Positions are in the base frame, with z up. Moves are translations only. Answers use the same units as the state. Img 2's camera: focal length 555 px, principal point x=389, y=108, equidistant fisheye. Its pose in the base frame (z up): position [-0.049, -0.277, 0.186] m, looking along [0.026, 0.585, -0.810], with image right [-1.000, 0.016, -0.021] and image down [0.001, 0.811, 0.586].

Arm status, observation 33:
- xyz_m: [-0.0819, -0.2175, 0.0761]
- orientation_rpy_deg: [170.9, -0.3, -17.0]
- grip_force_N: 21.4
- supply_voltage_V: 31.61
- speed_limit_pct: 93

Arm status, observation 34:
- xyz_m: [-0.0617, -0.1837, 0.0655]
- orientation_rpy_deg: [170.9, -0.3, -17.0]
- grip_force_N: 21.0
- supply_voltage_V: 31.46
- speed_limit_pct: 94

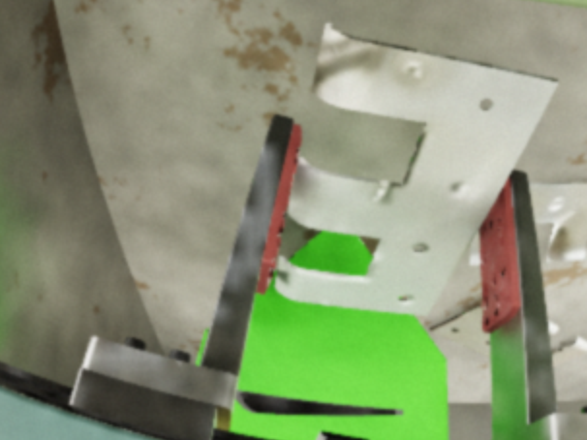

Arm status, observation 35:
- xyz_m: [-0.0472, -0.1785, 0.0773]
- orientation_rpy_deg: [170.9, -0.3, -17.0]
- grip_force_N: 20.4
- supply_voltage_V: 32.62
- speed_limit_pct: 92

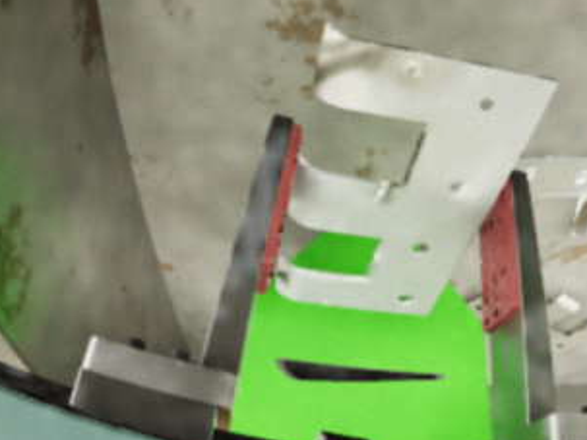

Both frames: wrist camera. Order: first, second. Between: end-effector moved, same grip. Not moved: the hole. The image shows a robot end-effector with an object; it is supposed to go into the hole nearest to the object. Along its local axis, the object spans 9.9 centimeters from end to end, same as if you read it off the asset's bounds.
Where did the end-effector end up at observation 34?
[-0.0617, -0.1837, 0.0655]

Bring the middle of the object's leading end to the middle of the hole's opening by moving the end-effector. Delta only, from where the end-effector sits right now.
[-0.0019, 0.0254, 0.0139]

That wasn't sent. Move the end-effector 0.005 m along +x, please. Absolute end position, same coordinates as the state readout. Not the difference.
[-0.0422, -0.1785, 0.0773]
